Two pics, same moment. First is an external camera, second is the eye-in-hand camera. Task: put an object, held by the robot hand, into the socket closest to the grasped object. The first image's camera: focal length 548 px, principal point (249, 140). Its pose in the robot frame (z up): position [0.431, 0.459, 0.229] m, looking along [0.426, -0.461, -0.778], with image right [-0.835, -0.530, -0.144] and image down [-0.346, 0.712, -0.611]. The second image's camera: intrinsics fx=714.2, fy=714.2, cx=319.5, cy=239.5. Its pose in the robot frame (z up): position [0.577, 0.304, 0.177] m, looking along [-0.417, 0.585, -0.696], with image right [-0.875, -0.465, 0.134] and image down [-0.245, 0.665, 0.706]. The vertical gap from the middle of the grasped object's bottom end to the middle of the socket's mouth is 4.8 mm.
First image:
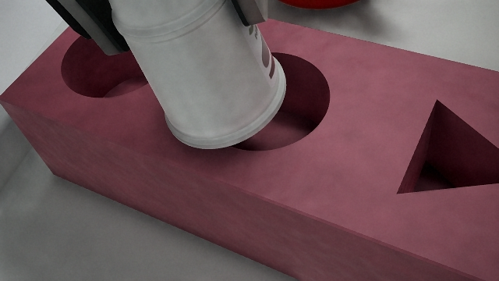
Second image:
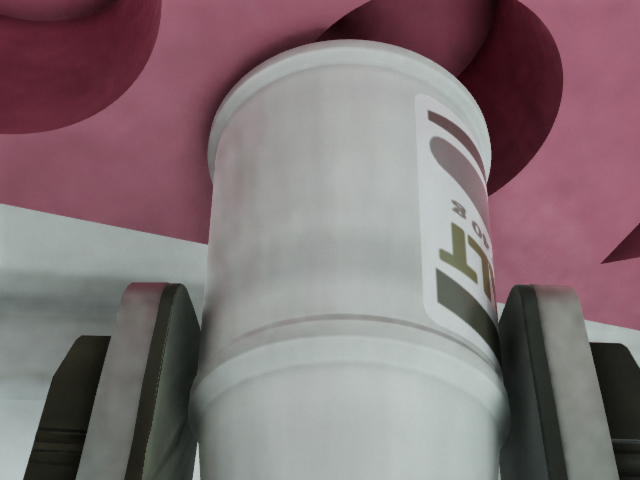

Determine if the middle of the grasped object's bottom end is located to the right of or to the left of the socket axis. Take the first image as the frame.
Left
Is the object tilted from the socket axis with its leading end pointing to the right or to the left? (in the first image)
Right
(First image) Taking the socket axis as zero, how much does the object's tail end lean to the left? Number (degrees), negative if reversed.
+10
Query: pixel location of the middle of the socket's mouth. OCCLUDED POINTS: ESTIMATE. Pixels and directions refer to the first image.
(263, 98)
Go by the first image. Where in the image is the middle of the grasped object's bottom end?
(225, 97)
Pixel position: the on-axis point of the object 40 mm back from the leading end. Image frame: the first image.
(179, 13)
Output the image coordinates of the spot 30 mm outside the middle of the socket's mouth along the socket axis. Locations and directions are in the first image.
(252, 35)
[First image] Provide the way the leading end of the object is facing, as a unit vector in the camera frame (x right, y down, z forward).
[0.31, 0.58, 0.75]
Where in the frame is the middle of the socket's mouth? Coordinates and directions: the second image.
(421, 120)
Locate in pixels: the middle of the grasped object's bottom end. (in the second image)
(348, 161)
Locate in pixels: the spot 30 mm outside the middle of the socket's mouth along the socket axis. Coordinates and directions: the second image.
(471, 248)
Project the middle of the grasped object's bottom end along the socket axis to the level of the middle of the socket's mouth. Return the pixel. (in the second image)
(343, 143)
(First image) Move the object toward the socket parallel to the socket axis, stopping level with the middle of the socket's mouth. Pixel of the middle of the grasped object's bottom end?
(227, 106)
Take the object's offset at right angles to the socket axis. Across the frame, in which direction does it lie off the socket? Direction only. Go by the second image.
left
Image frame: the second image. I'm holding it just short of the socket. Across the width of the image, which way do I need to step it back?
To the right.
